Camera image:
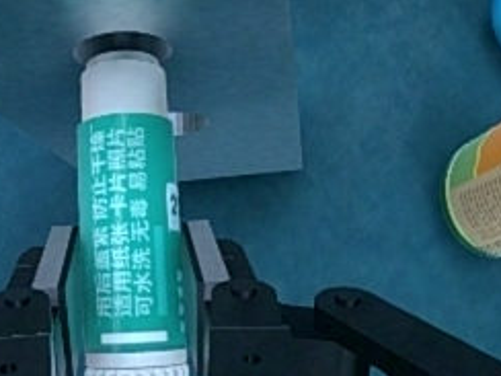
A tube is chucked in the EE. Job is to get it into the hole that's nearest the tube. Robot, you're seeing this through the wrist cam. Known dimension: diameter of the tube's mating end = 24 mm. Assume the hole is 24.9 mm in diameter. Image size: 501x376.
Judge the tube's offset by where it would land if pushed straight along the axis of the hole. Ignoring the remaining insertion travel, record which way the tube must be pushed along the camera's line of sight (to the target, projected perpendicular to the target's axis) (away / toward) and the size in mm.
Toward, 4.0 mm
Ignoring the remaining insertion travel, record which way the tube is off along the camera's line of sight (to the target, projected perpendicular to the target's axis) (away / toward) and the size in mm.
Away, 4.0 mm
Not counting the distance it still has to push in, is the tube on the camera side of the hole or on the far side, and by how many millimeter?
On the far side, 4.0 mm.
